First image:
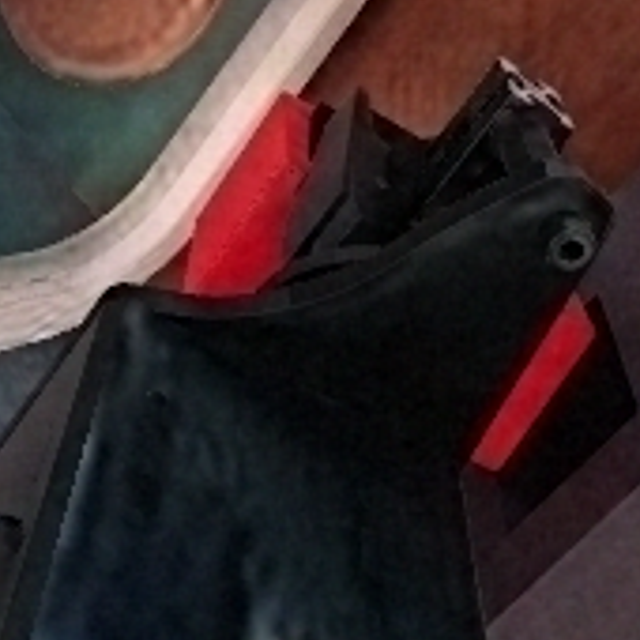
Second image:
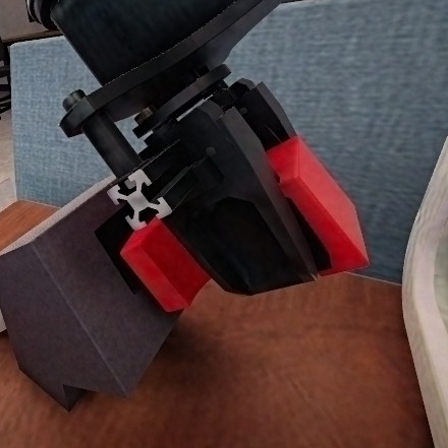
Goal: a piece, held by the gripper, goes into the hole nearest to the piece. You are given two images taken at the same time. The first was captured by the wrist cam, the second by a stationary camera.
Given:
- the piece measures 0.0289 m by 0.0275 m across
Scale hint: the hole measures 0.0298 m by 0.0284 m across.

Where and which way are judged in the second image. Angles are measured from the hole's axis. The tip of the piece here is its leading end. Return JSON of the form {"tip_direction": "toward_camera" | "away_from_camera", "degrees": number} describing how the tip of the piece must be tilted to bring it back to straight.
{"tip_direction": "away_from_camera", "degrees": 5}
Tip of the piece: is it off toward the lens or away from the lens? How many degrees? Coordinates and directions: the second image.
Toward the lens, 5°
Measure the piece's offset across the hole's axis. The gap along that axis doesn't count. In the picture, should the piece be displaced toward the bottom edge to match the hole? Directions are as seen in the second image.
No
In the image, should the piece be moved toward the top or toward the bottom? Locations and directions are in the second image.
Top
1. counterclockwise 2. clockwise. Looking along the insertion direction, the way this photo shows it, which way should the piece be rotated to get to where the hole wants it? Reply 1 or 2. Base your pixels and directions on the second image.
2
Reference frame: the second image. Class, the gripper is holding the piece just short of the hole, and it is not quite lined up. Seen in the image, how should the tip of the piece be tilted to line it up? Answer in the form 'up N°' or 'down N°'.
up 6°
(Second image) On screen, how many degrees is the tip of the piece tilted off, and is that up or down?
6°, down
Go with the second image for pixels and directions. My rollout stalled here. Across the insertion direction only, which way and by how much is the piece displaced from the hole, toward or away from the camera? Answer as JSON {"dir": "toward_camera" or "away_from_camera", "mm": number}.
{"dir": "away_from_camera", "mm": 2.4}
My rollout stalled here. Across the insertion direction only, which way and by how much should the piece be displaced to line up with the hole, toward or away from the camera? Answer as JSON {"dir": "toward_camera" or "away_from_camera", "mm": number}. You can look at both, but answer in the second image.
{"dir": "toward_camera", "mm": 2.4}
